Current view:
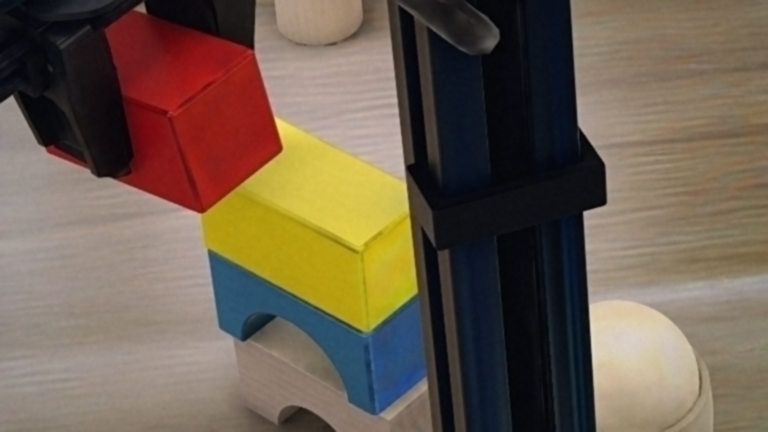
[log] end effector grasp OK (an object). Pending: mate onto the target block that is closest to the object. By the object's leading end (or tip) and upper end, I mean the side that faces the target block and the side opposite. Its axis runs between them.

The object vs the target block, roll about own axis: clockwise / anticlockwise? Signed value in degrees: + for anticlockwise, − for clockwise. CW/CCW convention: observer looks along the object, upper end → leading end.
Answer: -1
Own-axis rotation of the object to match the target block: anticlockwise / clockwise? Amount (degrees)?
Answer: Anticlockwise, 1 degree
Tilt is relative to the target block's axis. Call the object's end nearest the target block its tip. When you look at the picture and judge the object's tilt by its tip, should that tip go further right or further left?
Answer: The tip should go further left.
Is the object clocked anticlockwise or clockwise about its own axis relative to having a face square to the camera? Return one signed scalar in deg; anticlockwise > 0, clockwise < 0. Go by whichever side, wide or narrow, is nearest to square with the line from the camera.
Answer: 33
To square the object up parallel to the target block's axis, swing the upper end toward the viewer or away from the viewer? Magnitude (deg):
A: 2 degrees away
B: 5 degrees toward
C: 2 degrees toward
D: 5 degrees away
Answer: B
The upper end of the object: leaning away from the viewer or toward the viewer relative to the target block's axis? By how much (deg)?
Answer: Away, 5 degrees
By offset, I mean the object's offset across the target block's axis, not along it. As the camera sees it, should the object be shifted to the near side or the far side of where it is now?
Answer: the far side
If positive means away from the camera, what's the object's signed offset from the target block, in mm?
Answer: -11 mm
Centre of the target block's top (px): (311, 178)
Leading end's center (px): (164, 152)
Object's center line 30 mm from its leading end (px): (132, 55)
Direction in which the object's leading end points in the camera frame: [0.22, 0.79, 0.57]
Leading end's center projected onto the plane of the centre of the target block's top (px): (175, 224)
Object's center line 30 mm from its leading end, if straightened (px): (149, 57)
